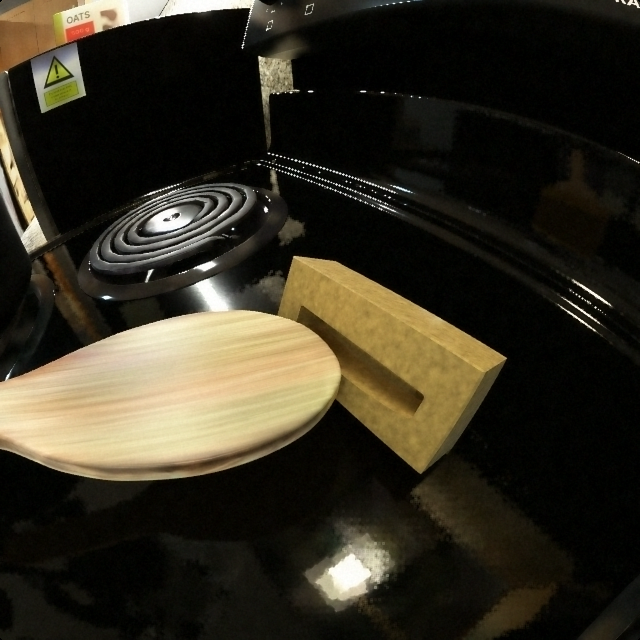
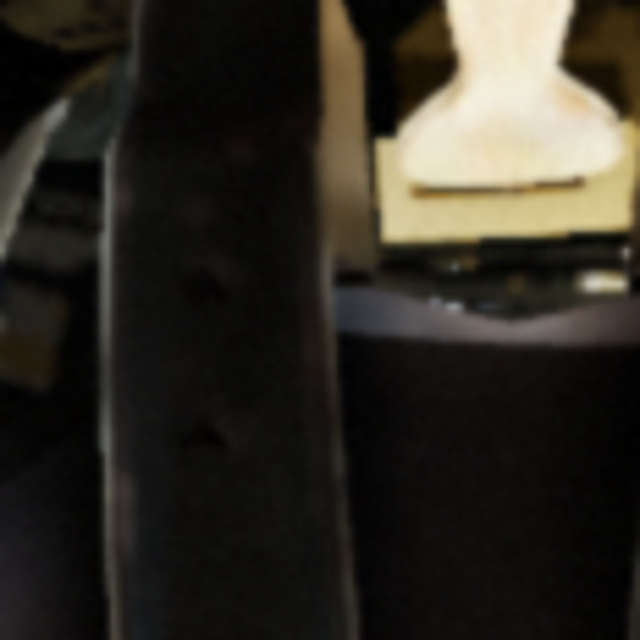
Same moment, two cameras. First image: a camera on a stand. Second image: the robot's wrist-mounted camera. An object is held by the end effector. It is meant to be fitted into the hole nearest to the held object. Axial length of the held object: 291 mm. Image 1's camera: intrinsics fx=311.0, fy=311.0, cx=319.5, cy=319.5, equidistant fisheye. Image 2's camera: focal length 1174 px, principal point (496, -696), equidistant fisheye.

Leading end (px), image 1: (328, 350)
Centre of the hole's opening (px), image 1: (347, 359)
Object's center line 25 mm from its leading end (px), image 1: (244, 367)
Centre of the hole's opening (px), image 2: (495, 178)
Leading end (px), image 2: (510, 178)
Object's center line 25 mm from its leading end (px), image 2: (510, 161)
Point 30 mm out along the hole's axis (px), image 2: (469, 185)
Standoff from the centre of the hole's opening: 3.4 mm
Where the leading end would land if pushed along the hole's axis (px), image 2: (513, 177)
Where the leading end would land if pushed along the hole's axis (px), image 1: (336, 349)

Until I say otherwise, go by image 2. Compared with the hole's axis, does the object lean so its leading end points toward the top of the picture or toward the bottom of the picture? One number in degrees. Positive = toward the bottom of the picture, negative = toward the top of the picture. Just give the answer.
+15

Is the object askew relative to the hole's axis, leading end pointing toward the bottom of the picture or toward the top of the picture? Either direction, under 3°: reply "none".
Down

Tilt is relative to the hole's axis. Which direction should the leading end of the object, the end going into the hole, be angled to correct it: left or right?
right

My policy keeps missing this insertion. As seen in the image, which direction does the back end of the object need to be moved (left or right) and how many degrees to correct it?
Left, 12 degrees

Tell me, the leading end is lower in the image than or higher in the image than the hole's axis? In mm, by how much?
Higher, 0.4 mm

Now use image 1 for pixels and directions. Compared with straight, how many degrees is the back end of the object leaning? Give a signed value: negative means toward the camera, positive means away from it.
+19°

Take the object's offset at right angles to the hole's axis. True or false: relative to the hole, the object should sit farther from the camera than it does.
False

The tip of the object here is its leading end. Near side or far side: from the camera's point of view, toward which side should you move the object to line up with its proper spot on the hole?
Near side
